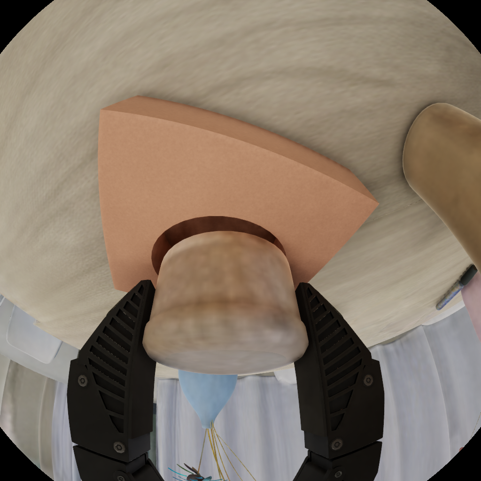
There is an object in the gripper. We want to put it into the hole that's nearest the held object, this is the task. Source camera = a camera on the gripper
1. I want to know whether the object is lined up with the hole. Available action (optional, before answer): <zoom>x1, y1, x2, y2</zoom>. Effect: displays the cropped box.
<zoom>60, 150, 340, 430</zoom>
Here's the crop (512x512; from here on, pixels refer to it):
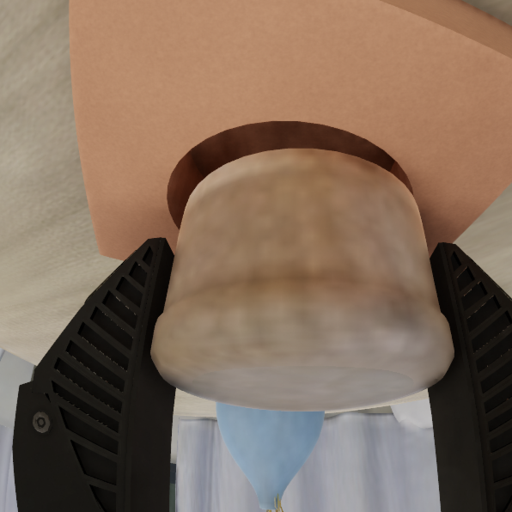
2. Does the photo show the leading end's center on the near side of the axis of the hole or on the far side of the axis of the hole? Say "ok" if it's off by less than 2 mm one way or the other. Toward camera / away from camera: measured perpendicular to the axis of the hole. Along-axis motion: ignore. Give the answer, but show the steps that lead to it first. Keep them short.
Leading end at x=301, y=233, hole at x=289, y=219
Gap along the axis ≈ 2.1 mm
Pushed straight in, it lands at x=301, y=227
Its miss has a component of 8.0 px to the far side
Scale that way ≈ 2.16 px/mm
Offset = 8.0 / 2.16 = 3.7 mm
=> far side
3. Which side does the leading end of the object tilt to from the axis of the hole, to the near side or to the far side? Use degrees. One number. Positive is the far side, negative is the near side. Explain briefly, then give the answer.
If it were straight, the object would be seen about 55° from end-on
It's seen about 54° from end-on
Its tail end leans 55 - 54 = 1° to the near side, so its leading end points to the far side
=> +1
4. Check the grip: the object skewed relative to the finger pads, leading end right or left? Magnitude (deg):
0°
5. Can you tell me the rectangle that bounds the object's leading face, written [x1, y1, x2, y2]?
[186, 146, 418, 287]
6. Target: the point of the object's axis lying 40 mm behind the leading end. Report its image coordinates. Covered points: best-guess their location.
x=302, y=378
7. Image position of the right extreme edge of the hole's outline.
x=410, y=221
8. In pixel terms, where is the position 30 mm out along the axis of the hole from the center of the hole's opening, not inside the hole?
x=286, y=323
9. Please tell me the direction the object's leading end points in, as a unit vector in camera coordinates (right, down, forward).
[-0.04, -0.70, 0.72]
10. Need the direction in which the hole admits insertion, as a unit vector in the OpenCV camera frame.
[-0.04, -0.71, 0.70]
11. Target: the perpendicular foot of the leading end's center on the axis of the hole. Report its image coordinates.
x=289, y=225
